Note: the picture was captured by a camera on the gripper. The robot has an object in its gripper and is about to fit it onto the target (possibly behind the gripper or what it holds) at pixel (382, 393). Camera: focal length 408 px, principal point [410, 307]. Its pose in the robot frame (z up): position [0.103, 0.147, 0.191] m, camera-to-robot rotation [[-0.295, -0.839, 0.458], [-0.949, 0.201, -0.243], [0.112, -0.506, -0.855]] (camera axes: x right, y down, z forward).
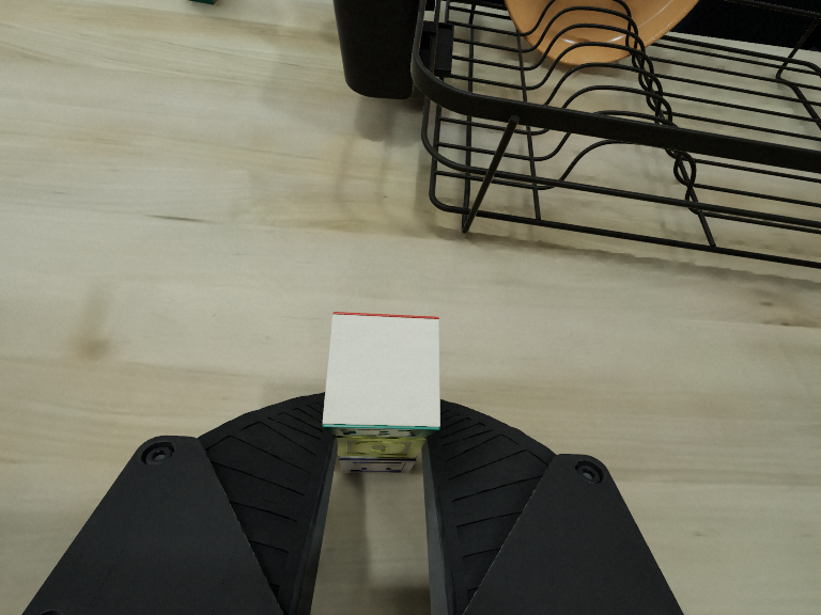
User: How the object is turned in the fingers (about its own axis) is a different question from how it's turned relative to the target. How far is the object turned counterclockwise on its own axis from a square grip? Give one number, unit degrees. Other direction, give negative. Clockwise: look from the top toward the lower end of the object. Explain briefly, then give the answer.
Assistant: Across its lower end, its midline runs from [336, 386] to [425, 389]
Square in the fingers, that would run from [336, 385] to [425, 390]
So it's rolled about 1° counterclockwise
So: 1

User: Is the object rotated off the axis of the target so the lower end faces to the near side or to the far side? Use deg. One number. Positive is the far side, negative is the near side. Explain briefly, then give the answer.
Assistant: If it were straight, the object would be seen about 20° from end-on
It's seen about 10° from end-on
Its top leans 20 - 10 = 10° to the near side, so its lower end points to the far side
So: 10

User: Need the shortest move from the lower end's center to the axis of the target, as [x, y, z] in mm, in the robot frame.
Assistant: [-0.3, -0.6, 0.0]

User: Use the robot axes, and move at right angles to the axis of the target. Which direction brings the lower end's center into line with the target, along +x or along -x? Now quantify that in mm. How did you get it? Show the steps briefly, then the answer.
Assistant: Move right ≈ 0.7 mm, along [-0.40, -0.92, 0.00]
Move to the far side ≈ 0.0 mm, along [0.92, -0.40, 0.00]
x: 0.7 × -0.4 + 0.0 × 0.92 = -0.3 mm
So: -x, 0.3 mm

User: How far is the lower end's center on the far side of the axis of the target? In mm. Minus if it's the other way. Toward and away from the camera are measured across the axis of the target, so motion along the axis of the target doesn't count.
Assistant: 0.0

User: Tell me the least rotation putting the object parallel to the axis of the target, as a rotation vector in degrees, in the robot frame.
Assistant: [4, 9, 0]
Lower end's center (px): [381, 388]
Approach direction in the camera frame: [-0.11, 0.51, 0.86]
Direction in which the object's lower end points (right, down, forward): [-0.09, 0.36, 0.93]
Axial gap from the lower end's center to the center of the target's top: 4.8 mm
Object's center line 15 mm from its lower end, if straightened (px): [383, 370]
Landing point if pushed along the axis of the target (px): [380, 392]
